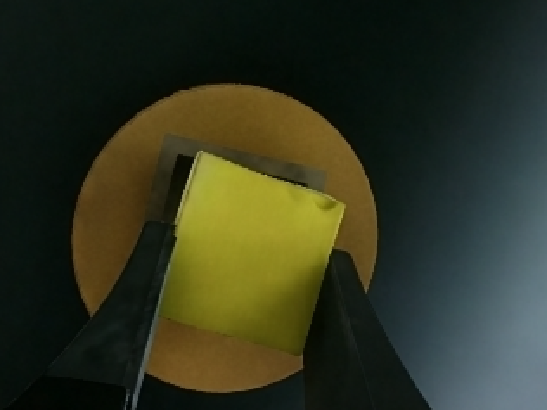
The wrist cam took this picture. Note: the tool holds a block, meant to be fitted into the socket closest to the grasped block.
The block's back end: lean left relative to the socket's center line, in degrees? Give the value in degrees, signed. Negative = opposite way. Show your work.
Leading end at (238, 238)
30 mm back along its center line: (248, 253)
If it were straight, that would be at (248, 269)
The difference has a component of 0.2 px left
At about 4.61 px/mm, that's 0.2 / 4.61 = 0.0 mm
Its back end leans asin(0.0 / 30) = 0° that way
Answer: 0
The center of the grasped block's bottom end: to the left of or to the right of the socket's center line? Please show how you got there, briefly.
Leading end at (238, 238), socket at (228, 237)
Gap along the axis ≈ 4.2 mm
Pushed straight in, it lands at (237, 235)
Its miss has a component of 8.1 px right
Scale that way ≈ 3.79 px/mm
Offset = 8.1 / 3.79 = 2.1 mm
Answer: right
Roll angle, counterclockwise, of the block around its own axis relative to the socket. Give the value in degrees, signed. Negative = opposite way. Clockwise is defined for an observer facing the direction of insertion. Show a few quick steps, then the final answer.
Across its leading end, its midline runs from (218, 305) to (257, 173)
Matched to the socket, that would run from (224, 306) to (251, 172)
So it's rolled about 5° clockwise
Answer: -5
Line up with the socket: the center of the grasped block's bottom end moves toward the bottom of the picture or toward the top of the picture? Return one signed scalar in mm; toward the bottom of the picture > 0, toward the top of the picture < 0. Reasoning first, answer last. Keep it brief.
Leading end at (238, 238), socket at (228, 237)
Gap along the axis ≈ 4.2 mm
Pushed straight in, it lands at (237, 235)
Its miss has a component of 2.3 px toward the top of the picture
Scale that way ≈ 3.82 px/mm
Offset = 2.3 / 3.82 = 0.6 mm
Answer: +0.6
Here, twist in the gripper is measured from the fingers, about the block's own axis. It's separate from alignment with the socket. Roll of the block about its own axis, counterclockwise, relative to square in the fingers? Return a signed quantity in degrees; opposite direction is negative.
-6
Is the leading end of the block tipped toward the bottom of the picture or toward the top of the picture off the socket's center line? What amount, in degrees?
down, 6°
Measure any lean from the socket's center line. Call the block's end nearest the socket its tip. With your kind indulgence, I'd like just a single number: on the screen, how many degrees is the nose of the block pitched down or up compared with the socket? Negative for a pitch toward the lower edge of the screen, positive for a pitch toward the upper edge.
-6°
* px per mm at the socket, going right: 3.8
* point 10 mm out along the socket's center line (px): (231, 246)
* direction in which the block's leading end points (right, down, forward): [-0.12, 0.14, 0.98]
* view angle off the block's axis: 7°
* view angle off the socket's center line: 13°
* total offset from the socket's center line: 2.2 mm
